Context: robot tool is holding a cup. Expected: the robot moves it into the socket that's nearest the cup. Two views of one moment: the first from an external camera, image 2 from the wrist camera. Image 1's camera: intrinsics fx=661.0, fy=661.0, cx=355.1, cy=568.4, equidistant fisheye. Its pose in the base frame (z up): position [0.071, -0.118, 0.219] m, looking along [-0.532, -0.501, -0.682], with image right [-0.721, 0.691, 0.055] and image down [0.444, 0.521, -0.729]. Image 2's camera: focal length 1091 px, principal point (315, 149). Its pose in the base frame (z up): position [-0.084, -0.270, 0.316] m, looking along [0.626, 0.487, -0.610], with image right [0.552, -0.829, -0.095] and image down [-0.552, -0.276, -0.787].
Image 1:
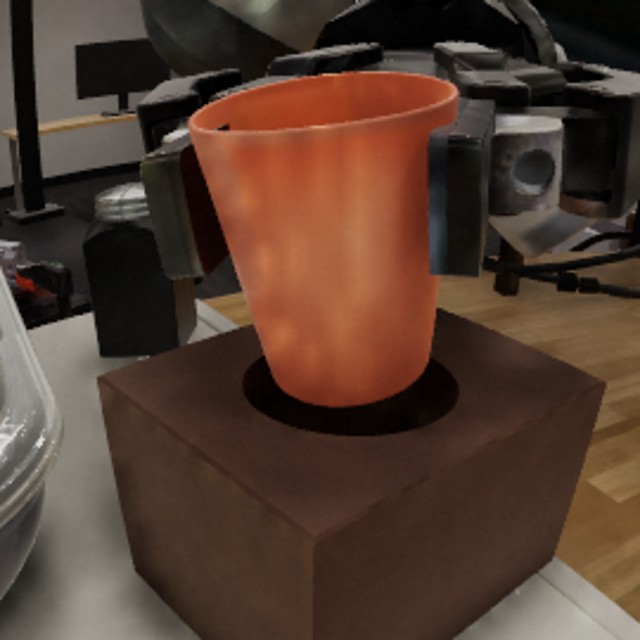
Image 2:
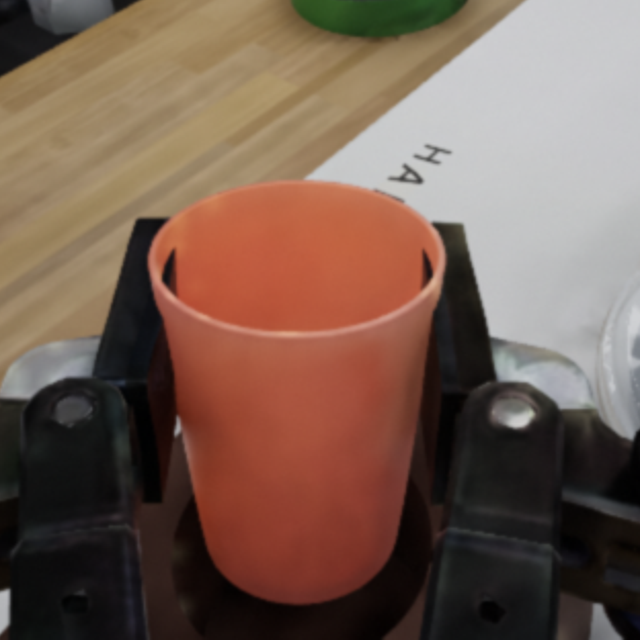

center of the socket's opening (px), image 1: (351, 380)
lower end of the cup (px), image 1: (350, 362)
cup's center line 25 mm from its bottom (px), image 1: (338, 246)
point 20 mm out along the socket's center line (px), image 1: (357, 283)
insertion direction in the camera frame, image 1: [-0.05, 0.73, 0.68]
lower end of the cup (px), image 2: (301, 531)
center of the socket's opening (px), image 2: (301, 540)
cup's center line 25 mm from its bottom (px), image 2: (300, 405)
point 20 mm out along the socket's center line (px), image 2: (287, 464)
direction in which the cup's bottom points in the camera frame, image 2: [0.01, 0.90, 0.43]
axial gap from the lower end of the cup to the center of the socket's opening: 3.5 mm
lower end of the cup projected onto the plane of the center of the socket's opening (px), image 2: (304, 544)
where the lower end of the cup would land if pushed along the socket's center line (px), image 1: (349, 378)
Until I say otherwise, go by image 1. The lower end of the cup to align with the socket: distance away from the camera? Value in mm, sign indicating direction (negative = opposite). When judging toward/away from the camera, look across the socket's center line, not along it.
-0.9
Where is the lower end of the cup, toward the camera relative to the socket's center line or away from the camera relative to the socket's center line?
away
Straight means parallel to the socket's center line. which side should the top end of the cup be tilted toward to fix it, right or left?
right
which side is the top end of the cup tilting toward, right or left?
left
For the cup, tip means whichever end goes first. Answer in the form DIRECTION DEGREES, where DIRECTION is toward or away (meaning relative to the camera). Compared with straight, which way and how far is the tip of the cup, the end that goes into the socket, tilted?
away 11
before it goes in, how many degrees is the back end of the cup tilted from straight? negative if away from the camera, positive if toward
+11°
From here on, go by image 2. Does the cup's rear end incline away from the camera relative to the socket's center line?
yes
